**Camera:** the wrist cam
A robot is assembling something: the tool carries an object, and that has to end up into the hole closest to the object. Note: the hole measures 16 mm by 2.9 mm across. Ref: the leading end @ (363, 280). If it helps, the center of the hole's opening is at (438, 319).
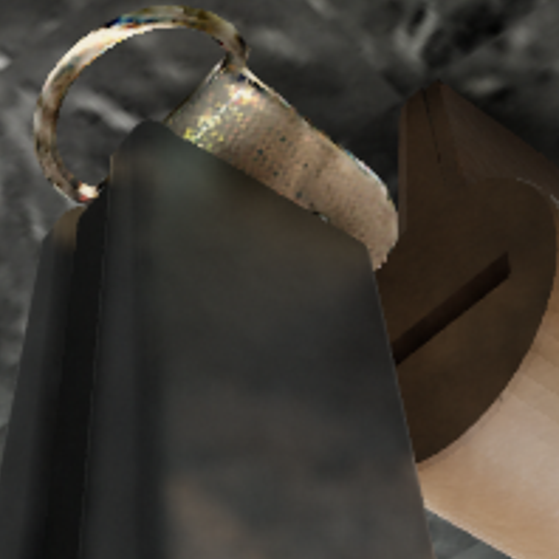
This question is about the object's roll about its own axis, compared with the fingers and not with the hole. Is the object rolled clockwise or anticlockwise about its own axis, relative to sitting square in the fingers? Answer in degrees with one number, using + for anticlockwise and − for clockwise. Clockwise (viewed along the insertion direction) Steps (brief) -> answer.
Across its leading end, its midline runs from (318, 323) to (409, 236)
Square in the fingers, that would run from (317, 318) to (410, 240)
So it's rolled about 6° anticlockwise
Answer: 6
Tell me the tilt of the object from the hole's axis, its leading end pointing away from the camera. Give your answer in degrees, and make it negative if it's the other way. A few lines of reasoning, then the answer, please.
Leading end at (363, 280)
30 mm back along its center line: (70, 52)
If it were straight, that would be at (52, 82)
The difference has a component of 2.9 px further from the camera
At about 4.42 px/mm, that's 2.9 / 4.42 = 0.7 mm
Its rear end leans asin(0.7 / 30) = 1° that way, so its leading end points nearer to the camera
Answer: -1
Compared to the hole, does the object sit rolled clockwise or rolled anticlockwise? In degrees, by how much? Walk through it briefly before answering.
Across its leading end, its midline runs from (318, 323) to (409, 236)
Matched to the hole, that would run from (317, 314) to (411, 245)
So it's rolled about 12° anticlockwise
Answer: 12° anticlockwise
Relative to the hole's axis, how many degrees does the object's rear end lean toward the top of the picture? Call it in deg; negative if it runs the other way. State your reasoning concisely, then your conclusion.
Leading end at (363, 280)
30 mm back along its center line: (70, 52)
If it were straight, that would be at (52, 82)
The difference has a component of 34.8 px toward the top of the picture
At about 14.06 px/mm, that's 34.8 / 14.06 = 2.5 mm
Its rear end leans asin(2.5 / 30) = 5° that way, so its leading end points toward the bottom of the picture
Answer: 5
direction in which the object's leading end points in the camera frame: [0.70, 0.59, 0.41]
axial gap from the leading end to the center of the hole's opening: 7.8 mm
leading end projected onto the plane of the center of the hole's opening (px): (435, 326)
